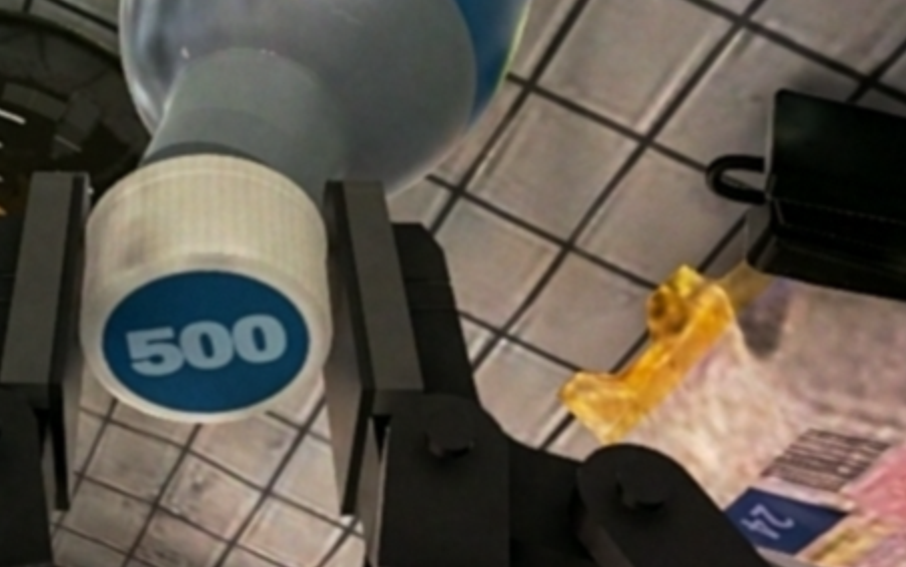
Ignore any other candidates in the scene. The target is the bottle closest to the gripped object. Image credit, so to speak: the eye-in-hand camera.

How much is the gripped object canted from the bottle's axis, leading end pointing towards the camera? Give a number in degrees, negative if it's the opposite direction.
-7

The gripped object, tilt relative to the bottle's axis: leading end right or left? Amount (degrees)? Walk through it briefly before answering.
Leading end at (205, 248)
10 mm back along its center line: (205, 303)
If it were straight, that would be at (180, 301)
The difference has a component of 23.8 px right
At about 8.11 px/mm, that's 23.8 / 8.11 = 2.9 mm
Its rear end leans asin(2.9 / 10) = 17° that way, so its leading end points left
Final answer: left, 17 degrees

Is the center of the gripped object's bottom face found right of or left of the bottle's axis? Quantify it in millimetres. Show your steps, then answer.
Leading end at (205, 248), bottle at (218, 217)
Gap along the axis ≈ 6.3 mm
Pushed straight on, it lands at (220, 217)
Its miss has a component of 1.8 px right
Scale that way ≈ 7.55 px/mm
Offset = 1.8 / 7.55 = 0.2 mm
Final answer: right, 0.2 mm
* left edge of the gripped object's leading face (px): (88, 218)
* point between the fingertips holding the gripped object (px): (205, 261)
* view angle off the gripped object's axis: 43 degrees
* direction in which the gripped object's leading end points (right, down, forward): [-0.01, -0.65, 0.76]
